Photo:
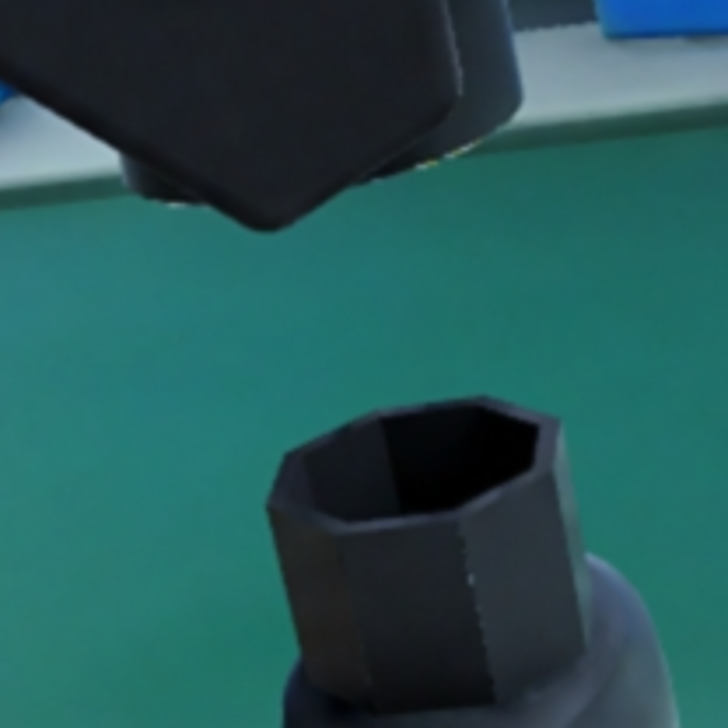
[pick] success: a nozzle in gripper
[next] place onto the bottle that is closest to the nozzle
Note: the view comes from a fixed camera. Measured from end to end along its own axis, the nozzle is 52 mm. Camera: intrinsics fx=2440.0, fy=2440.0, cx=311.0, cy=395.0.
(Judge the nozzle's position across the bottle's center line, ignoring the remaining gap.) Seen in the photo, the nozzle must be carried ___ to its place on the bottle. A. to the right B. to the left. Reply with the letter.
A
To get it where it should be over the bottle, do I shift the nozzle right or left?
right
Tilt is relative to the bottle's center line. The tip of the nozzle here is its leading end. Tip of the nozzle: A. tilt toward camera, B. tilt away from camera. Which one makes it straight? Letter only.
B
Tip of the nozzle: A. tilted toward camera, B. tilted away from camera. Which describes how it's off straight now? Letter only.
A
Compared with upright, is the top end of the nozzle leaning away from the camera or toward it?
away
